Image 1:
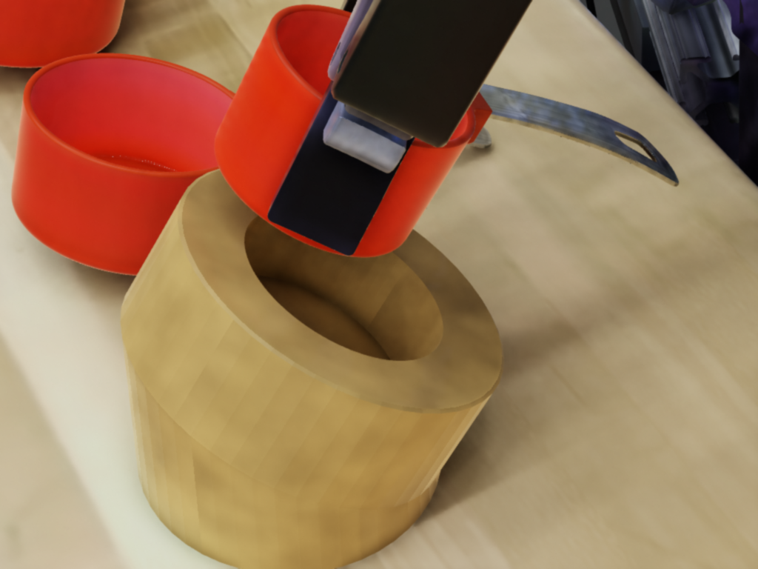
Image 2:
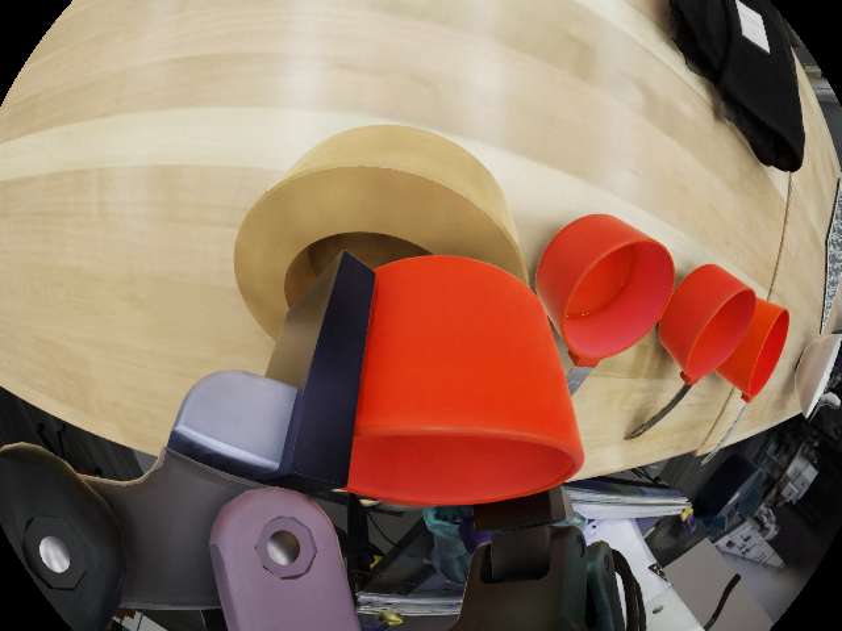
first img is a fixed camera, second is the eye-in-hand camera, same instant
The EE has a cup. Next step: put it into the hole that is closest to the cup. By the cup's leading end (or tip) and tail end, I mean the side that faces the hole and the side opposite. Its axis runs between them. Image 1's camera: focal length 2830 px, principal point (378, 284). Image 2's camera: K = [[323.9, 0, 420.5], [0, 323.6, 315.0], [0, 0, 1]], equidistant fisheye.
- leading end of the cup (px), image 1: (307, 193)
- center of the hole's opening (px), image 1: (344, 283)
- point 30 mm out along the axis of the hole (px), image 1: (405, 186)
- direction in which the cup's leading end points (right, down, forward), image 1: [-0.45, 0.76, 0.47]
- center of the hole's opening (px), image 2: (372, 310)
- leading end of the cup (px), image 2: (439, 334)
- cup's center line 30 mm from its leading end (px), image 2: (436, 456)
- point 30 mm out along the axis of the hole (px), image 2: (350, 407)
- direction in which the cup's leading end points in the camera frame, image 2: [0.05, -0.74, 0.67]
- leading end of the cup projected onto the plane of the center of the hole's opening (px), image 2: (441, 300)
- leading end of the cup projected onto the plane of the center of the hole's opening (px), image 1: (284, 230)
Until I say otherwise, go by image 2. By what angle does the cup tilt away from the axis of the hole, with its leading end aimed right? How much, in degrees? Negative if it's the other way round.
-1
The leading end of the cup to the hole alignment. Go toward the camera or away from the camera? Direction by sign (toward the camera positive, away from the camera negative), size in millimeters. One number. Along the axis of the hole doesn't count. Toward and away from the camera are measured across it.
-8.2
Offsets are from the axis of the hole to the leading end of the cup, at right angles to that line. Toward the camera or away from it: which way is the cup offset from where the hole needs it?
Toward
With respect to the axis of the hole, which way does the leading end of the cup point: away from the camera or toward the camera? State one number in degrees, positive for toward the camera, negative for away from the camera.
0
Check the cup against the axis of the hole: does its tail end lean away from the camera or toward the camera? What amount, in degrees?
0 deg
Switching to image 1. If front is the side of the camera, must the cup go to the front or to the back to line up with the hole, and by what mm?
To the front, 6.6 mm.
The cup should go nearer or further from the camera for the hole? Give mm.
Nearer, 6.6 mm.
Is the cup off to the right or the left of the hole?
It's off to the left.
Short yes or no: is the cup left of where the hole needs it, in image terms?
Yes
